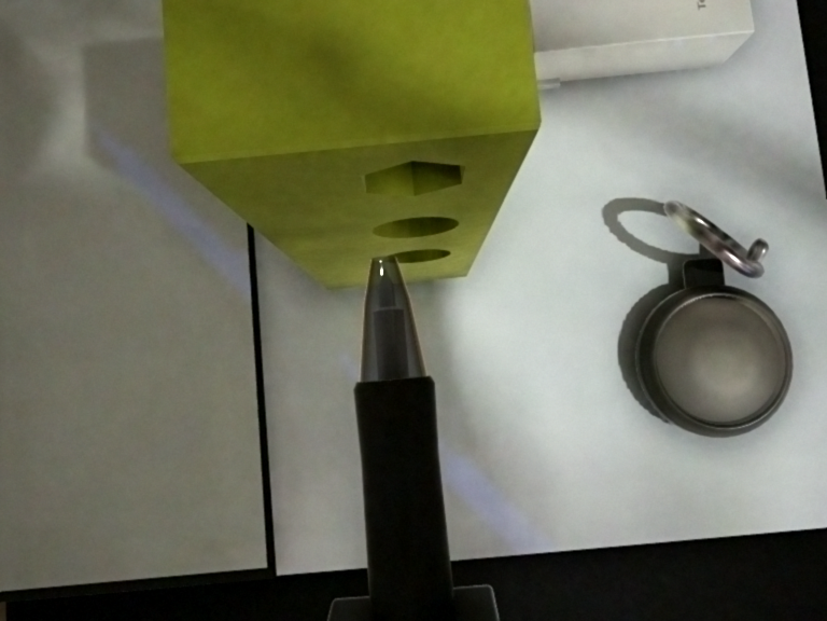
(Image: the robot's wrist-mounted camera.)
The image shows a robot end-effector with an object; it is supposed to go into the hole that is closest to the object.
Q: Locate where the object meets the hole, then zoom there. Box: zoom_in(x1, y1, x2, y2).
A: zoom_in(130, 141, 610, 621)
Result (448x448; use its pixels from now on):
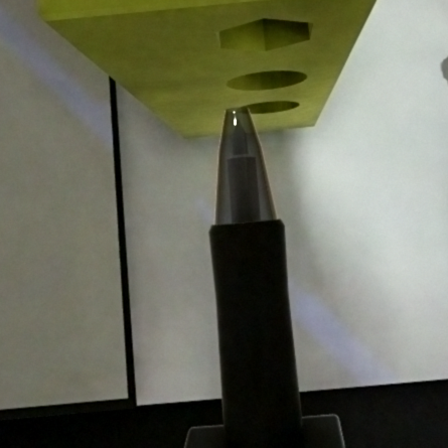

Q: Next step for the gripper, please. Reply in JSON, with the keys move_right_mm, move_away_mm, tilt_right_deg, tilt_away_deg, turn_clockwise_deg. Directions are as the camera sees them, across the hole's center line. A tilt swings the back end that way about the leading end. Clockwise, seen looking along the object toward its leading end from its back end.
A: {"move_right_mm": 5.0, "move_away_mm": 3.8, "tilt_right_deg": 0, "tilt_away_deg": 0, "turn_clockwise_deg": 0}

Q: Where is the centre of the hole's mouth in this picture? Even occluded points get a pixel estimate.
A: (266, 81)

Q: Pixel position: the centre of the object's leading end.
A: (237, 109)

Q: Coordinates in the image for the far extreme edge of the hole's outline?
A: (266, 89)

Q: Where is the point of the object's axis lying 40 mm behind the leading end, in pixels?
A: (259, 381)

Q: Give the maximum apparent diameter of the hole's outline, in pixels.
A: 82 px

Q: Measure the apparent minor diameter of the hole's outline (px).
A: 18 px

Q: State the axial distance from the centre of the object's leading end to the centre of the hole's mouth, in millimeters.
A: 4.8 mm

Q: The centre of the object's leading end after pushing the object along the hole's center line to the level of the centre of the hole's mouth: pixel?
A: (234, 78)

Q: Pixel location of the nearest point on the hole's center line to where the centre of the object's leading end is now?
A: (269, 110)
